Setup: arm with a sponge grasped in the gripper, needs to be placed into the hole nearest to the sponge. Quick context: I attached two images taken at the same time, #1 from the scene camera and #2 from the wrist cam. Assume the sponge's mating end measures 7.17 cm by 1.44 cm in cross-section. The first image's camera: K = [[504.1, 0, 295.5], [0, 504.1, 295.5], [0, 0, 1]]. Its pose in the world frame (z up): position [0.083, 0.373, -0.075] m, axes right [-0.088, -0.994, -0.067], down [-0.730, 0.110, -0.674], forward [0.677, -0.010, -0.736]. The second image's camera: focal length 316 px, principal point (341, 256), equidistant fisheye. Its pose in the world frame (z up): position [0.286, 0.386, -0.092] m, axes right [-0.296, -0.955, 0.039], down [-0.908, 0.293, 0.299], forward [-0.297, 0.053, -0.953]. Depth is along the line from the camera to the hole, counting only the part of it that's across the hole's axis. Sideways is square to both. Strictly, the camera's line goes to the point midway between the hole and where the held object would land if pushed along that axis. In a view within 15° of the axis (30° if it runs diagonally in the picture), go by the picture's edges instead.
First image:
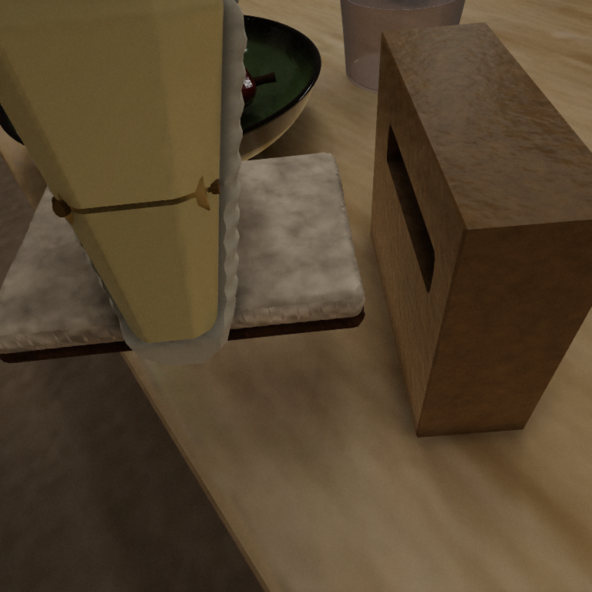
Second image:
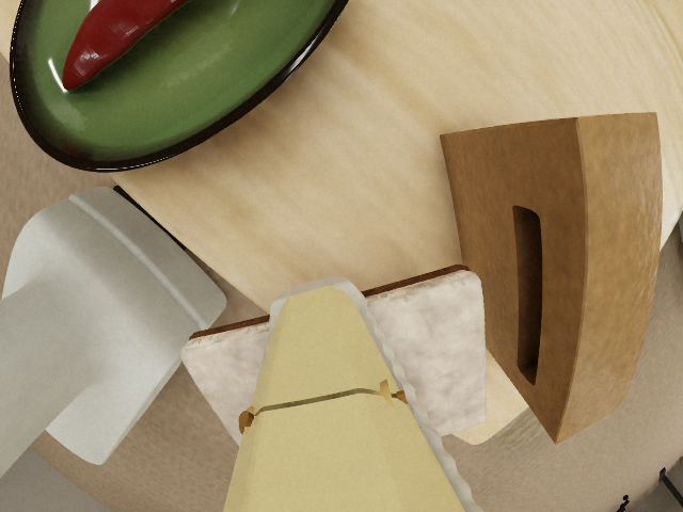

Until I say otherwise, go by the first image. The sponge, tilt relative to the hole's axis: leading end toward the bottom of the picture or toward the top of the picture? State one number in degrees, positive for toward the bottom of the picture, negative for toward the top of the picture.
-1
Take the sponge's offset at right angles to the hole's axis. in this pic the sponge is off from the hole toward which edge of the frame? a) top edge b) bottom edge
b
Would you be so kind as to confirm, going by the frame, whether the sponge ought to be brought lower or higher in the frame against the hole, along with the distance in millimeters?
Higher, 7.9 mm
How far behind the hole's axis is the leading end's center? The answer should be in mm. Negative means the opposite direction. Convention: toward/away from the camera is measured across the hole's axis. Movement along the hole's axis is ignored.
-10.2
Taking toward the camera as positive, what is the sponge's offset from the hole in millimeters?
10.2 mm
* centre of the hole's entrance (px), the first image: (406, 198)
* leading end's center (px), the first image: (350, 228)
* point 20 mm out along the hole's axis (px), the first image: (347, 203)
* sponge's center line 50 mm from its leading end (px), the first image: (195, 245)
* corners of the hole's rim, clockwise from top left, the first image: (389, 120), (436, 255), (428, 297), (386, 159)
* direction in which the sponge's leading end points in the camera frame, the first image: [0.99, -0.11, -0.02]
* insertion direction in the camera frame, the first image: [1.00, -0.08, -0.02]
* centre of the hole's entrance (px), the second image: (529, 305)
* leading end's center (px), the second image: (483, 351)
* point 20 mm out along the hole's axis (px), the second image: (483, 322)
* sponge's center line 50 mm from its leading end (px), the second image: (354, 389)
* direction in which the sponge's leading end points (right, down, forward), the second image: [0.96, -0.27, -0.06]
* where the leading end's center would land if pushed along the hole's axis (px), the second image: (529, 334)
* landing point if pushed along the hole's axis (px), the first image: (415, 222)
